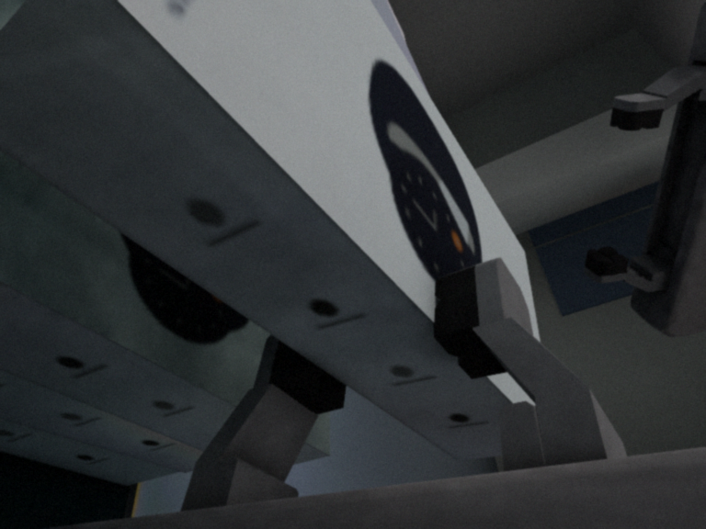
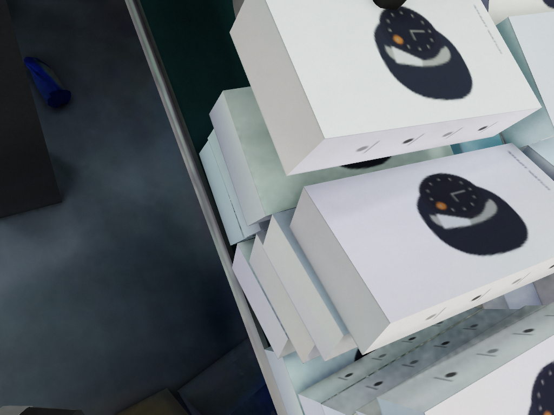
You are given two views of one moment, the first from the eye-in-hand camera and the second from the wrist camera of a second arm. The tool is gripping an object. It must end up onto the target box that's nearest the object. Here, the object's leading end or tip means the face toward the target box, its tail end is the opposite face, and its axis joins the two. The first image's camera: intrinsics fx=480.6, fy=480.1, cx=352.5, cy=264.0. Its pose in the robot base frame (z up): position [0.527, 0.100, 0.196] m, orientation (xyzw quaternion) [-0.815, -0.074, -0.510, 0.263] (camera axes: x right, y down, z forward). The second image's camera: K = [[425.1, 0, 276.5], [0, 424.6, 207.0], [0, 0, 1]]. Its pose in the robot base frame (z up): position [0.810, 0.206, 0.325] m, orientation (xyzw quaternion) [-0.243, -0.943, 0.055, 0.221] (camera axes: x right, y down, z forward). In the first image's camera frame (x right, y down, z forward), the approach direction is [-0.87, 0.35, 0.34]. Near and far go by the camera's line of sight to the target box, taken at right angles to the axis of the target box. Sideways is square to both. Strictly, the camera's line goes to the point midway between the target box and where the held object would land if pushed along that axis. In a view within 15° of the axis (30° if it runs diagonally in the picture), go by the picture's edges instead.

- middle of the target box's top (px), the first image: [195, 257]
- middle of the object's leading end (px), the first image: [329, 235]
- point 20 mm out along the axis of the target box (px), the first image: [246, 233]
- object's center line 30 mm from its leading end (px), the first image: [422, 198]
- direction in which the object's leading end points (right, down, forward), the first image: [-0.82, 0.29, 0.49]
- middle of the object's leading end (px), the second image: [378, 91]
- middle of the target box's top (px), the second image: [352, 128]
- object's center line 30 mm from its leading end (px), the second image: [415, 56]
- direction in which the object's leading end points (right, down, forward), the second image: [-0.42, 0.37, 0.83]
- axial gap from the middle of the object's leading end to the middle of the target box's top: 43.5 mm
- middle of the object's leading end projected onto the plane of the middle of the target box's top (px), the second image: [338, 121]
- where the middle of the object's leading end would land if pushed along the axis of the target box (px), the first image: [212, 287]
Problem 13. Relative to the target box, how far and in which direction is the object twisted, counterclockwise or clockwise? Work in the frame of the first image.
It's twisted 2° clockwise.
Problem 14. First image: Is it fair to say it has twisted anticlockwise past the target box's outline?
No
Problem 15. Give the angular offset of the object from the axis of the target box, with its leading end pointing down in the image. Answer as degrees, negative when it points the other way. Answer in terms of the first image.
-1
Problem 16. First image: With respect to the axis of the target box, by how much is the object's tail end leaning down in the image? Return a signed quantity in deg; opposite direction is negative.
1
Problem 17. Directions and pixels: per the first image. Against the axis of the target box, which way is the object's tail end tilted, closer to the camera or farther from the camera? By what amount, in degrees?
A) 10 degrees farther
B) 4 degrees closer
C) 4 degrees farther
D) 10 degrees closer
D
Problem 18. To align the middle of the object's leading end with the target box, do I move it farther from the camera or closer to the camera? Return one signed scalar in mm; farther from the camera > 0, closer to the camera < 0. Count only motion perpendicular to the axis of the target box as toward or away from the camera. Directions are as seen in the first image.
-0.7
